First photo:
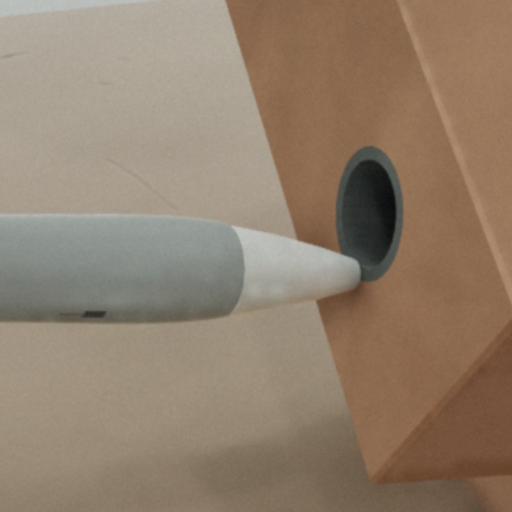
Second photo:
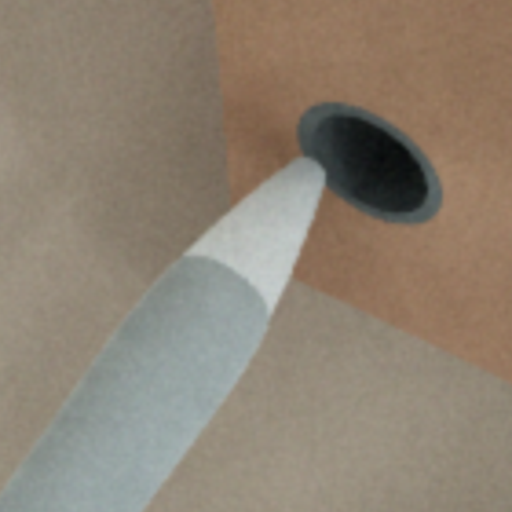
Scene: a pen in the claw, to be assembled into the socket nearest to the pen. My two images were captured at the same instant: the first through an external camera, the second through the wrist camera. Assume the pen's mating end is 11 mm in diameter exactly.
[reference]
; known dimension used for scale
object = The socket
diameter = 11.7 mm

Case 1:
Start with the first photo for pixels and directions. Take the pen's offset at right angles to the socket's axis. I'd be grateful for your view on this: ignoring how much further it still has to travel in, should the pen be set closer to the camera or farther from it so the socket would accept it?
closer

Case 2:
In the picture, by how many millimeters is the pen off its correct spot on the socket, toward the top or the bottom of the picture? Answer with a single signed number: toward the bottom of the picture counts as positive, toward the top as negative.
+6 mm
